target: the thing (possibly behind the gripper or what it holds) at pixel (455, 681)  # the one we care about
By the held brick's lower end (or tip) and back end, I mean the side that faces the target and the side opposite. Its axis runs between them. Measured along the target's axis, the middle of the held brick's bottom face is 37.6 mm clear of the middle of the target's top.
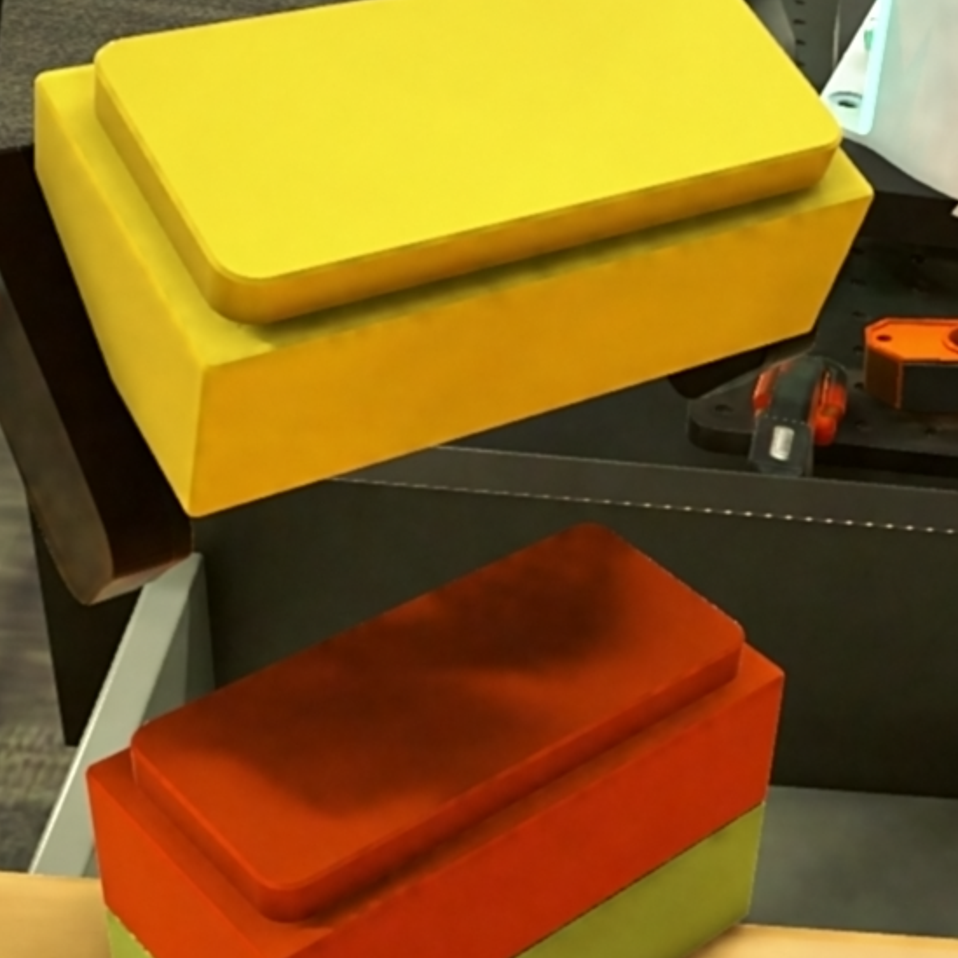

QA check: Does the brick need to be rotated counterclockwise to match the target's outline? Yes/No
Yes

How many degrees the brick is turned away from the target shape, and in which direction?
8° clockwise

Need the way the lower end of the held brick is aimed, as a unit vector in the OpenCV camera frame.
[-0.30, 0.56, 0.77]

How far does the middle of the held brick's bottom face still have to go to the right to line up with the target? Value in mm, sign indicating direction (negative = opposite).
+1.2

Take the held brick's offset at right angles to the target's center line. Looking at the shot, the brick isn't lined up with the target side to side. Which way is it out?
Left

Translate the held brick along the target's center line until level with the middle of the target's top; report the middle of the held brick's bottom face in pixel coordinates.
(445, 607)

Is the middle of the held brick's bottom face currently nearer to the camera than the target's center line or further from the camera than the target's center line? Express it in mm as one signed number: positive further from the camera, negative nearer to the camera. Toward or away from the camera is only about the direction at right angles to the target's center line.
+11.6

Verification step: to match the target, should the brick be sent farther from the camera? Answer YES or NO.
NO

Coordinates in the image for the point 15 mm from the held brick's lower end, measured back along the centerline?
(476, 172)

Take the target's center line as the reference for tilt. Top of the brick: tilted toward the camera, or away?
Toward

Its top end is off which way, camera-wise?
Toward the camera.

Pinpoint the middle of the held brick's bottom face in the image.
(447, 290)

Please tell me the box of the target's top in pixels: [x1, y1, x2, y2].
[112, 512, 760, 901]

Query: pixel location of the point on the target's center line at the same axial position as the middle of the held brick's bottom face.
(460, 357)

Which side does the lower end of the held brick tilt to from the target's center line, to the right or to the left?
Left

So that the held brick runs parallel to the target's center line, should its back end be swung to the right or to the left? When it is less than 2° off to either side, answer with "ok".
Left
